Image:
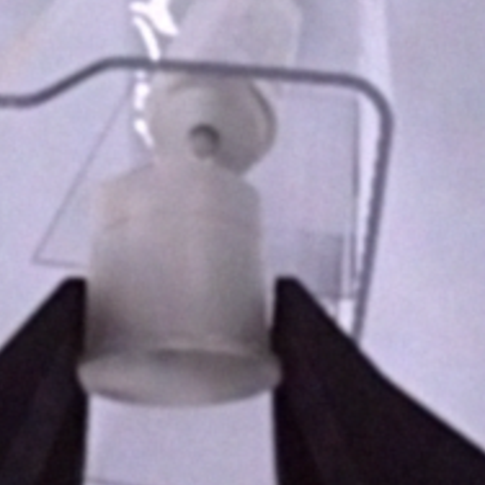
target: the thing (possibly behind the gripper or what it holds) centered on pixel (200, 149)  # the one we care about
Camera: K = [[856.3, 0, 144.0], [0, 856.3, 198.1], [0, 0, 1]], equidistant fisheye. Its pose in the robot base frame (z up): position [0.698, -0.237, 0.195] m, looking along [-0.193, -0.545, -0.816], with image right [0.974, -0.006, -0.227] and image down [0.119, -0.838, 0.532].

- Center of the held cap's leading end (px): x=177, y=203
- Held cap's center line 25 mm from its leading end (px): x=177, y=372
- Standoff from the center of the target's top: 21 mm
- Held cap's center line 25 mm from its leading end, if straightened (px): x=135, y=316
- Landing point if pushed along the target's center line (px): x=202, y=132

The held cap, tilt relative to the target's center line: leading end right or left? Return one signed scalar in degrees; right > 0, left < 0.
-18

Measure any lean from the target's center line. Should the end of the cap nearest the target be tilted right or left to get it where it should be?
right

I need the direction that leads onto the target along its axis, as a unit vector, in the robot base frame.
[0.00, 0.00, -1.00]

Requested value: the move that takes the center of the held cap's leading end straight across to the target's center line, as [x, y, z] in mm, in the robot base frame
[-0.4, -3.3, 0.0]

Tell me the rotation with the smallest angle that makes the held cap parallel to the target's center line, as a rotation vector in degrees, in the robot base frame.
[-28, -11, 0]

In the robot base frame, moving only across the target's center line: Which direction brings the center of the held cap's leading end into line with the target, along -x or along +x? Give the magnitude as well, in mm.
0 mm

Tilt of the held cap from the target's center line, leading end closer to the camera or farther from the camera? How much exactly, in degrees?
Closer, 25°

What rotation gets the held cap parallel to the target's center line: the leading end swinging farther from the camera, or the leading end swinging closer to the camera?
Farther

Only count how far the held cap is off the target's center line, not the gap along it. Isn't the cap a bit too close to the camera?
Yes

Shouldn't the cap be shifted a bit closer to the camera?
No
